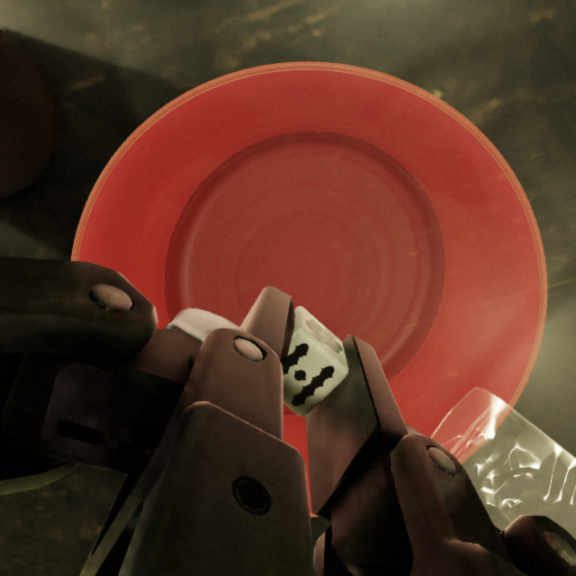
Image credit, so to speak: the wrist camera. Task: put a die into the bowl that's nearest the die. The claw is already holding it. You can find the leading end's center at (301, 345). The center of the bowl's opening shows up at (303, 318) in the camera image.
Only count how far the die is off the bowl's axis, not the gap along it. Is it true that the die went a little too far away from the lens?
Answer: Yes
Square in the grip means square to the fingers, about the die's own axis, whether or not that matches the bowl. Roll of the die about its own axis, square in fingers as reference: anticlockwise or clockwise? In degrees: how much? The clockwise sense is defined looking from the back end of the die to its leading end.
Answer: Clockwise, 11°
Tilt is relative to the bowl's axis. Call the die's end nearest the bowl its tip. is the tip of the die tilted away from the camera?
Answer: no
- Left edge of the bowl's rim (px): (75, 311)
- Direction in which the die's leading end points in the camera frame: [0.02, -0.27, 0.96]
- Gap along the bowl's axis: 2.3 mm
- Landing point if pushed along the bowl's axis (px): (301, 342)
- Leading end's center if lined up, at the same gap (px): (302, 321)
